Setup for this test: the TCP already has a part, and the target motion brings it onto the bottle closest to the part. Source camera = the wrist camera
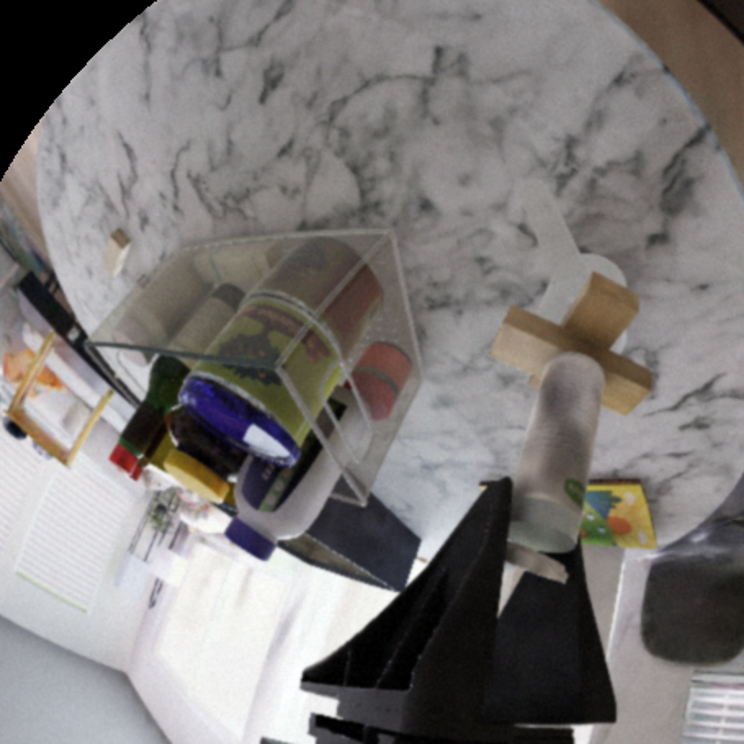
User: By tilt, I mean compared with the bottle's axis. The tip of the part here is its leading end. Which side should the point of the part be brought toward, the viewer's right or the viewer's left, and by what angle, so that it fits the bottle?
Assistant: The viewer's left, 6°
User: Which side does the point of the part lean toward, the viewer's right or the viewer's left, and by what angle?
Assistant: The viewer's right, 6°
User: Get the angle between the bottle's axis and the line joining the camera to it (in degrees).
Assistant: 70 degrees
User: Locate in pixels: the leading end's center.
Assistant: (524, 550)
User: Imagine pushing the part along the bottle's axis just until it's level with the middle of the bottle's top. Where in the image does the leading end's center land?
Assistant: (527, 537)
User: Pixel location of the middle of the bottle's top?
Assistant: (537, 538)
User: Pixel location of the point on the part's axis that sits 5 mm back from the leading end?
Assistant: (519, 563)
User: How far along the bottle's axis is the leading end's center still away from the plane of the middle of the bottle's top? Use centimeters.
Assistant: 0.50 cm
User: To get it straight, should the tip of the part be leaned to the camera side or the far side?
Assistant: Lean it 11° to the far side.
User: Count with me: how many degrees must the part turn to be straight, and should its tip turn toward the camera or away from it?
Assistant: 11 degrees, away from the camera.
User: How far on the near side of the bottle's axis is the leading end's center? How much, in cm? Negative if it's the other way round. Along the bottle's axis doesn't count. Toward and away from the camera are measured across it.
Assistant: -0.17
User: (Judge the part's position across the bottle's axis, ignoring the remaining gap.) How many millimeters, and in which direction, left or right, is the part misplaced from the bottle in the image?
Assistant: 3.4 mm, left
